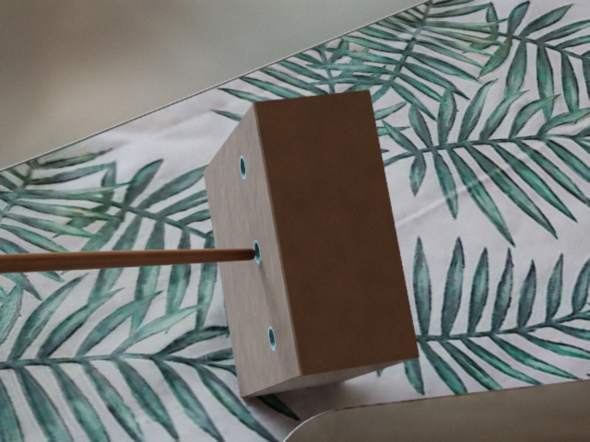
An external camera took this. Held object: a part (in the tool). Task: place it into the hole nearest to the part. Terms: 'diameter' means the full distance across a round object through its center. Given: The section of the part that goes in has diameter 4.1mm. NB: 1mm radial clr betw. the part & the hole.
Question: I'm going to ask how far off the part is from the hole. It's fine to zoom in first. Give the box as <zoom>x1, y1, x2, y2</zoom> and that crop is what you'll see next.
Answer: <zoom>190, 200, 290, 300</zoom>
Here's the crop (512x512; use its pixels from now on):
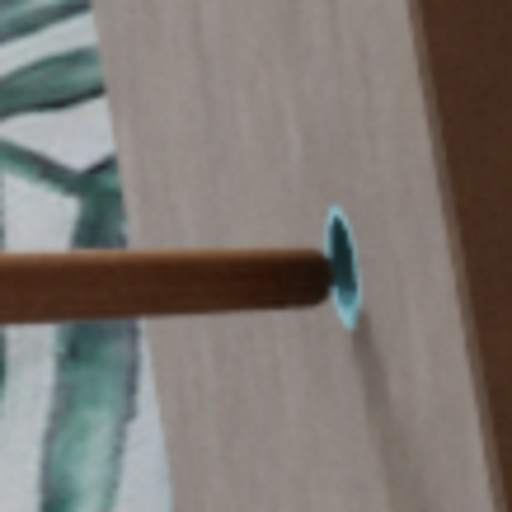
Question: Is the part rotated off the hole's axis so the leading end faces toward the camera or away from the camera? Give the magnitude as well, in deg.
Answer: Away, 13 degrees
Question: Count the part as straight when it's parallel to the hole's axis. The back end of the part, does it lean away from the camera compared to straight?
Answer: No
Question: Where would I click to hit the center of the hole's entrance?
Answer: [342, 267]
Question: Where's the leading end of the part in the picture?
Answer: [327, 276]
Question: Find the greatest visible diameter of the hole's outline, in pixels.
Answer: 103 px
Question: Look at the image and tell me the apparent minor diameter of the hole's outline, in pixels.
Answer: 24 px
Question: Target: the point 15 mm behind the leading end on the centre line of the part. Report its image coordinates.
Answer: [98, 285]
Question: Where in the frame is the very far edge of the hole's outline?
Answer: [331, 268]
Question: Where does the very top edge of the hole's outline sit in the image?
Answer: [336, 216]
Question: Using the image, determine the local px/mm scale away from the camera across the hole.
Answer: 3.8
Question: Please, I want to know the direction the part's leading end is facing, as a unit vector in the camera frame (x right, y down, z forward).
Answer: [0.89, -0.02, 0.46]
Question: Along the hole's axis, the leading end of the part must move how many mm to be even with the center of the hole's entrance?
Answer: 1.1 mm
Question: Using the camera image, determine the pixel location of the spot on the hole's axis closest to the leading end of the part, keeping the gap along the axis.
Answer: [325, 269]
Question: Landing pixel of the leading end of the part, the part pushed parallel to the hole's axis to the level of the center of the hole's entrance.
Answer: [344, 274]
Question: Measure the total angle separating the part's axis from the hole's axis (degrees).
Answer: 14 degrees
